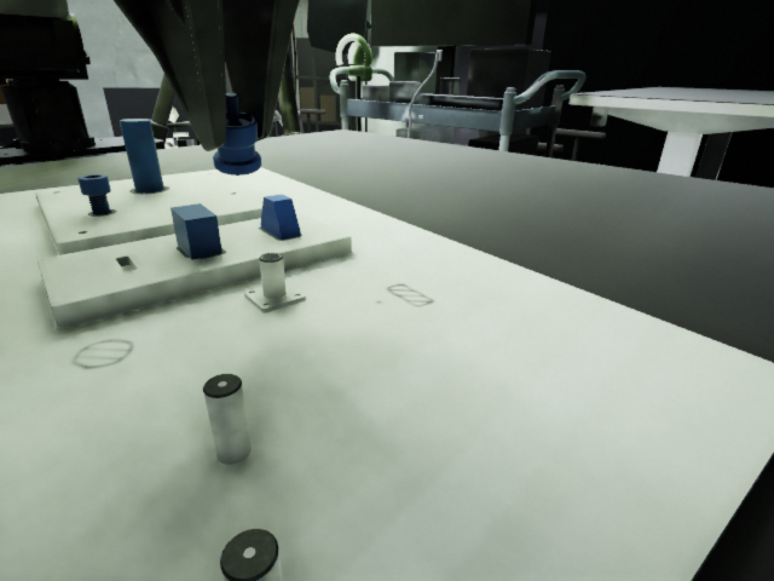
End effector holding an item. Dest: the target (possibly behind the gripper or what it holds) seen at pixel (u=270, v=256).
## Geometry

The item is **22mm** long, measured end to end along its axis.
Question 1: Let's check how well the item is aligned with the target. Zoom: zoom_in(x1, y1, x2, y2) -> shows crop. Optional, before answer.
zoom_in(120, 50, 390, 320)
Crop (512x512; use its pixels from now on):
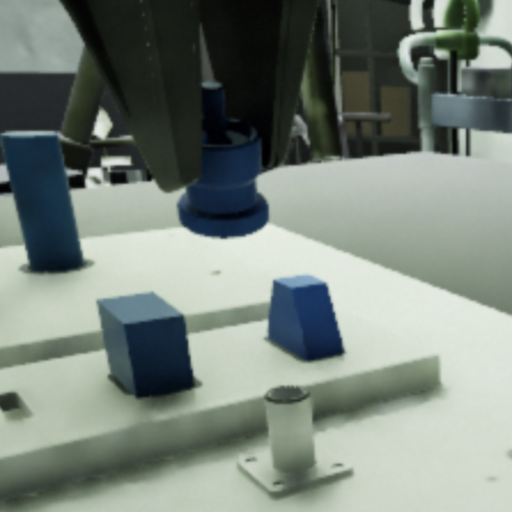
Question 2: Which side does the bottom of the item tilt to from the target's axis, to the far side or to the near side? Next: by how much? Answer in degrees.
far side, 15 degrees
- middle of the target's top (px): [287, 392]
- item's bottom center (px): [224, 220]
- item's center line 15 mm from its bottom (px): [215, 131]
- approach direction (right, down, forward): [-0.02, 0.90, 0.44]
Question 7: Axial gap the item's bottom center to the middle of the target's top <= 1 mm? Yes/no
no
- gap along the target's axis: 32.6 mm
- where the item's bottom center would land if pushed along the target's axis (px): [246, 398]
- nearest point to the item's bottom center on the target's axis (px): [269, 217]
